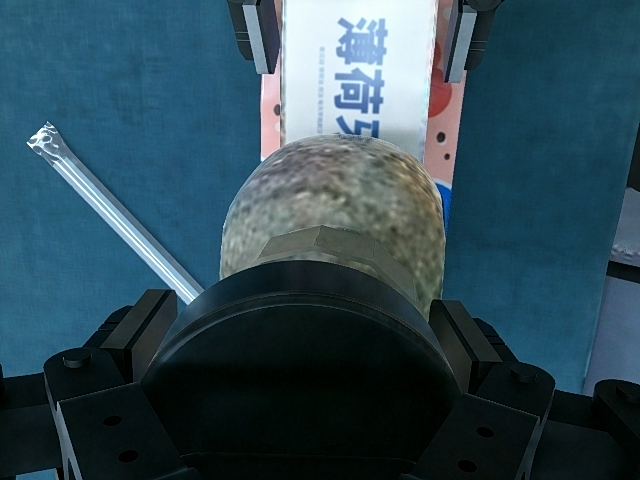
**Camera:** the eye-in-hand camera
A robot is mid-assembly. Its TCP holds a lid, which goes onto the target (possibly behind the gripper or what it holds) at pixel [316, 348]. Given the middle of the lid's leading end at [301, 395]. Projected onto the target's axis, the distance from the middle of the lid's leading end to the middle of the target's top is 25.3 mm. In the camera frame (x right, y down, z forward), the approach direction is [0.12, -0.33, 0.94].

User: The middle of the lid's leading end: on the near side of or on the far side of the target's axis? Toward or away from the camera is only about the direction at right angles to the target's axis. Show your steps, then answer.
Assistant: Leading end at [301, 395], target at [316, 348]
Gap along the axis ≈ 25.3 mm
Pushed straight on, it lands at [315, 339]
Its miss has a component of 7.9 px to the near side
Scale that way ≈ 3.27 px/mm
Offset = 7.9 / 3.27 = 2.4 mm
Final answer: Near side
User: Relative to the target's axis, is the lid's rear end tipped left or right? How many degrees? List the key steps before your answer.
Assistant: Leading end at [301, 395]
10 mm back along its center line: [300, 422]
If it were straight, that would be at [294, 424]
The difference has a component of 5.9 px right
At about 4.84 px/mm, that's 5.9 / 4.84 = 1.2 mm
Its rear end leans asin(1.2 / 10) = 7° that way, so its leading end points left
Final answer: Right, 7 degrees
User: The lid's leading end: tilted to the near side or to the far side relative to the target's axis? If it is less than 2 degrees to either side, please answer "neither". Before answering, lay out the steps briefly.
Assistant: If it were straight, the lid would be seen about 36° from end-on
It's seen about 33° from end-on
Its rear end leans 36 - 33 = 3° to the near side, so its leading end points to the far side
Final answer: Far side
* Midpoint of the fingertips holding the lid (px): [303, 324]
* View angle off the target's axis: 31 degrees
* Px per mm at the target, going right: 3.7
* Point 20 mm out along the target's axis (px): [306, 392]
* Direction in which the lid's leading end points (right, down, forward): [-0.02, -0.29, 0.96]
